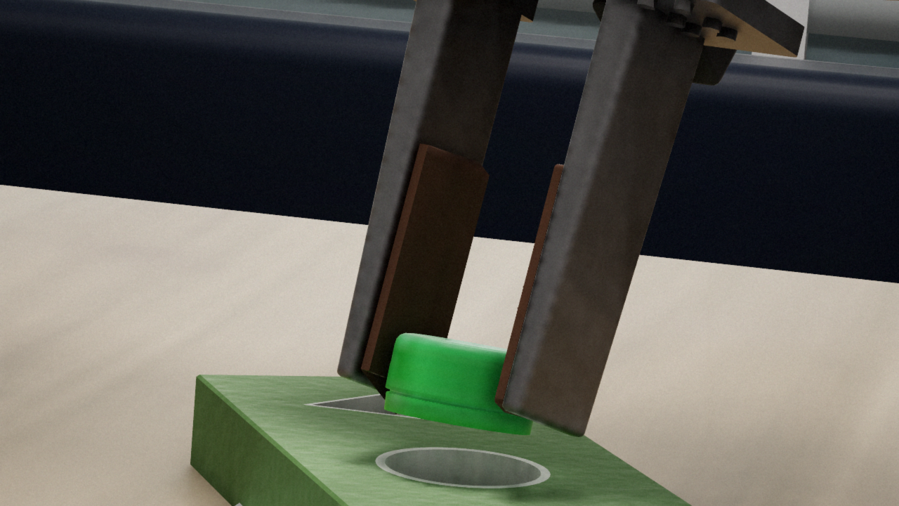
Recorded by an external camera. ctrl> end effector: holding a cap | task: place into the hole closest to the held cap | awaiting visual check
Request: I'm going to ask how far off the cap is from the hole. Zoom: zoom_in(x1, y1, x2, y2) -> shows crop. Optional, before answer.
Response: zoom_in(320, 176, 650, 506)
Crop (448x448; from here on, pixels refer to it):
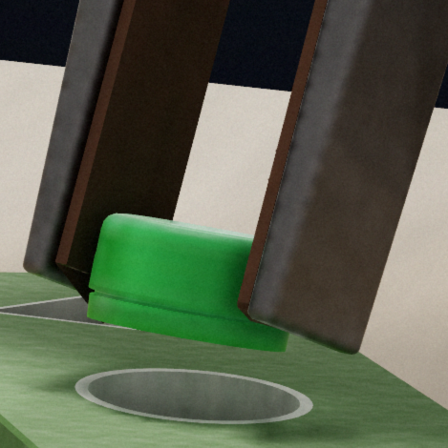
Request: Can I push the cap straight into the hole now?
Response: Not yet. Tilt the cap's back end 5° to the left and 9° toward the viewer, pivoting on its lower end. Shift the cap 1.8 mm to the right and 3.5 mm away from the viewer. Then guide it straight in.
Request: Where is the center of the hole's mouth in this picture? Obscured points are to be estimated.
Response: [193, 395]
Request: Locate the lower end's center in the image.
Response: [186, 333]
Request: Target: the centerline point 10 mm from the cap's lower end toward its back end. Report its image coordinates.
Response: [198, 265]
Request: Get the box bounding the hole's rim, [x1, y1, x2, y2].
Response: [87, 371, 300, 420]
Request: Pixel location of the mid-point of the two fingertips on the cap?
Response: [190, 307]
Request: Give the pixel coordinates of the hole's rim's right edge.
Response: [300, 404]
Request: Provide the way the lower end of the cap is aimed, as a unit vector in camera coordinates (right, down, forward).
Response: [-0.17, 0.98, 0.00]
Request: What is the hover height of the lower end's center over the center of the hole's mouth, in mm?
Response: 9.8 mm
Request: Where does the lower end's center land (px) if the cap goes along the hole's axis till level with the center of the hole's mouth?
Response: [180, 399]
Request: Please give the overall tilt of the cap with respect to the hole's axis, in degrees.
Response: 11°
